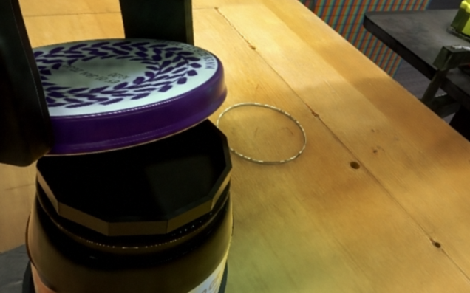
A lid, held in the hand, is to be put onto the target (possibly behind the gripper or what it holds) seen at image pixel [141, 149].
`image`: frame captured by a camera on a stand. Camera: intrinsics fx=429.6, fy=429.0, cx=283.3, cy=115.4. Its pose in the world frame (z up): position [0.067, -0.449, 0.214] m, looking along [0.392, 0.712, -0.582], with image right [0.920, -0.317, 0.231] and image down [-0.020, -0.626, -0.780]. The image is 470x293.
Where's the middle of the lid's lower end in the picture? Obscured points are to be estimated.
(103, 96)
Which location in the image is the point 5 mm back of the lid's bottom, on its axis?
(100, 79)
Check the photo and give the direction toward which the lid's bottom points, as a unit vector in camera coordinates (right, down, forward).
[-0.02, 0.91, 0.40]
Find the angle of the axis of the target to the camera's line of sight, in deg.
47 degrees
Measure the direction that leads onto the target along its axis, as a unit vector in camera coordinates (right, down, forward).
[-0.23, 0.78, 0.58]
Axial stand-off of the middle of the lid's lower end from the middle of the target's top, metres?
0.025 m
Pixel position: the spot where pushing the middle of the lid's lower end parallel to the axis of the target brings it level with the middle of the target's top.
(104, 161)
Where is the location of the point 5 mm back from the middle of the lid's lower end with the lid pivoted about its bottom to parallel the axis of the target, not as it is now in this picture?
(103, 81)
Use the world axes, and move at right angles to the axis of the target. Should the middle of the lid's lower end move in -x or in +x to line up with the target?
+x
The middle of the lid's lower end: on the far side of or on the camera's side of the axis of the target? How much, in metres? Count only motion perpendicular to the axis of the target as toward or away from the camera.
camera's side, 0.005 m
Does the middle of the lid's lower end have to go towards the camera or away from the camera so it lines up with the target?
away
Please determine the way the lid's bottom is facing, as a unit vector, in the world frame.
[0.12, -0.28, -0.95]
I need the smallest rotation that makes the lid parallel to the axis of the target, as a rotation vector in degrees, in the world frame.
[16, 7, 0]
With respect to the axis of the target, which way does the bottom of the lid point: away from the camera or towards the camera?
towards
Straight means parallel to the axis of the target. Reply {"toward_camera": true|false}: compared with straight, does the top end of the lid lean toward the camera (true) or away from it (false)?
{"toward_camera": false}
